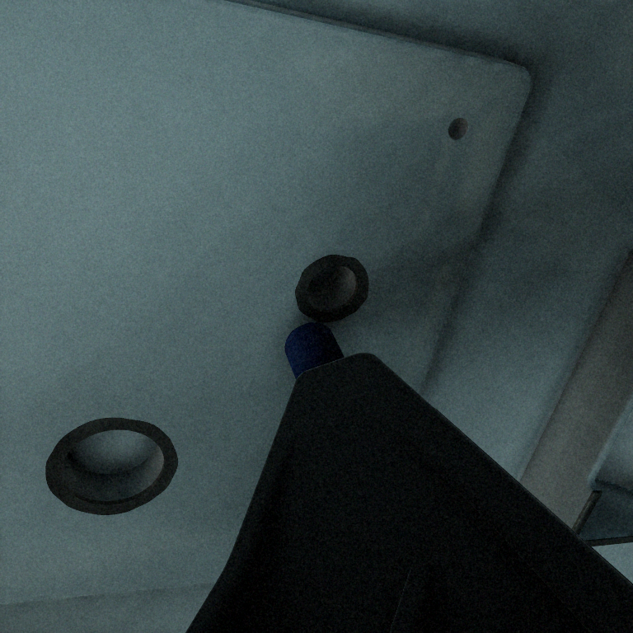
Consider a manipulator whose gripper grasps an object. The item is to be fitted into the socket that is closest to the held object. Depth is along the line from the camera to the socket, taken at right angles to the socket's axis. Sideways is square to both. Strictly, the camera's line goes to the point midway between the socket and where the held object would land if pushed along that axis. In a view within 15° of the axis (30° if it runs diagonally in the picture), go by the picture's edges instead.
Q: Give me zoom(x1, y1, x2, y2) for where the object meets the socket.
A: zoom(190, 210, 410, 430)
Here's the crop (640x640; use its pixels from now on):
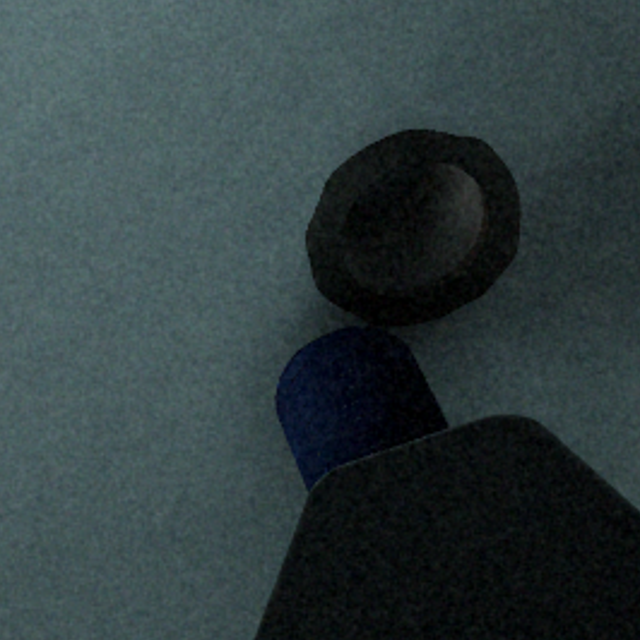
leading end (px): (344, 383)
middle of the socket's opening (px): (415, 231)
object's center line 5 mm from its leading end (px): (366, 434)
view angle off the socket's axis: 34 deg
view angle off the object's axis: 37 deg
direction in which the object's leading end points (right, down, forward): [-0.25, -0.52, 0.82]
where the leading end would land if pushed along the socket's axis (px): (319, 336)
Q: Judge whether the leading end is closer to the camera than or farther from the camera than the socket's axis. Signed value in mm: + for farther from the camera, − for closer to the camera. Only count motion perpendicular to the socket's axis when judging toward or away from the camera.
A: 2.8
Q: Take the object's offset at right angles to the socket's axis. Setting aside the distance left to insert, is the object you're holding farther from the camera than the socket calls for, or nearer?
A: Farther
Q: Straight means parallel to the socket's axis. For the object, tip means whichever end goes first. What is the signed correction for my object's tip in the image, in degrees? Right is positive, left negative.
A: -3°
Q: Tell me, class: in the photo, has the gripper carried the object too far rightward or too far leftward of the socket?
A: It has carried it too far leftward.
